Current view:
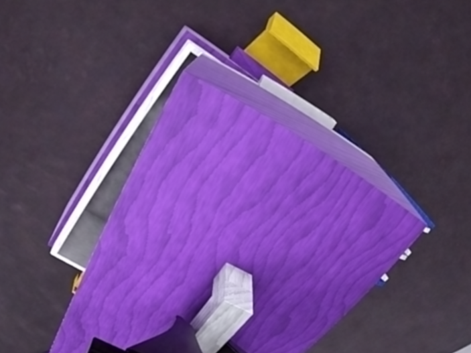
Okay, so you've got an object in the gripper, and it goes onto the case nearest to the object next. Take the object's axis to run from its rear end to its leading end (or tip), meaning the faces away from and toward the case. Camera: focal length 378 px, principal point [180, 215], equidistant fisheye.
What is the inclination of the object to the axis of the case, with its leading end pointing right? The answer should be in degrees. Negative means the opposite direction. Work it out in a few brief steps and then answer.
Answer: Leading end at [211, 229]
50 mm back along its center line: [204, 282]
If it were straight, that would be at [218, 286]
The difference has a component of 13.8 px left
At about 2.04 px/mm, that's 13.8 / 2.04 = 6.8 mm
Its rear end leans asin(6.8 / 50) = 8° that way, so its leading end points right
Final answer: 8
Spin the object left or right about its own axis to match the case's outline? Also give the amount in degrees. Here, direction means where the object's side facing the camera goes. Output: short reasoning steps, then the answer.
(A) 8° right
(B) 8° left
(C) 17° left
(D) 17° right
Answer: Across its leading end, its midline runs from [131, 188] to [284, 267]
Matched to the case, that would run from [137, 178] to [277, 275]
So it's rolled about 8° left
Final answer: A
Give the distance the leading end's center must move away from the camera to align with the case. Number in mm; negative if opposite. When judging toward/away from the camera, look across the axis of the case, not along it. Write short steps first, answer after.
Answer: Leading end at [211, 229], case at [176, 203]
Gap along the axis ≈ 14.0 mm
Pushed straight on, it lands at [210, 217]
Its miss has a component of 15.8 px away from the camera
Scale that way ≈ 1.38 px/mm
Offset = 15.8 / 1.38 = 11.4 mm
Final answer: -11.4
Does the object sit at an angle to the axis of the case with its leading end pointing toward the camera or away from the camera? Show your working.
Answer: If it were straight, the object would be seen about 34° from end-on
It's seen about 31° from end-on
Its rear end leans 34 - 31 = 3° toward the camera, so its leading end points away from the camera
Final answer: Away
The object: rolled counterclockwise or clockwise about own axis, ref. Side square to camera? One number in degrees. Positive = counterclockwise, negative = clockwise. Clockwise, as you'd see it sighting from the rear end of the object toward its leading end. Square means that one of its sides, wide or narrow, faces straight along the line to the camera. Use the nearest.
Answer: -23
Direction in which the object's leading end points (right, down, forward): [0.14, -0.48, 0.86]
